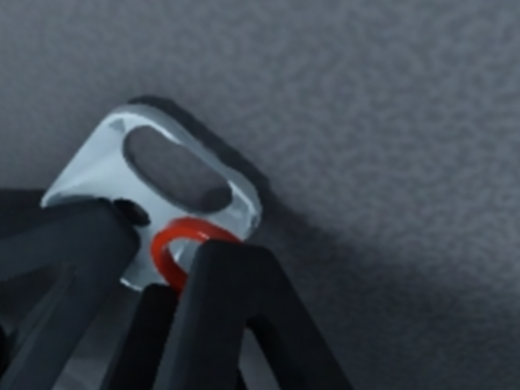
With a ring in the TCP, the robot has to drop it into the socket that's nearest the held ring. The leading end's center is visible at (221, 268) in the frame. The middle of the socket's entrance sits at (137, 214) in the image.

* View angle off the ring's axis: 54°
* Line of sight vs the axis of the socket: 55°
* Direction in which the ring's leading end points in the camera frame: [0.42, -0.58, 0.69]
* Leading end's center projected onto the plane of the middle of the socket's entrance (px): (232, 245)
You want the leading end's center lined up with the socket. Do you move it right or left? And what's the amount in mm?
20.1 mm left
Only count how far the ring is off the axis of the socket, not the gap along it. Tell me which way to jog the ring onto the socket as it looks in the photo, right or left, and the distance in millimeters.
Left, 20.1 millimeters
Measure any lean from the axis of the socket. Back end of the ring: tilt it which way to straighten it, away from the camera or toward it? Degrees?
Away from the camera, 2°
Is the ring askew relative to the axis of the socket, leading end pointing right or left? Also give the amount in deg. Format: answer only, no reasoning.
3° right
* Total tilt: 4°
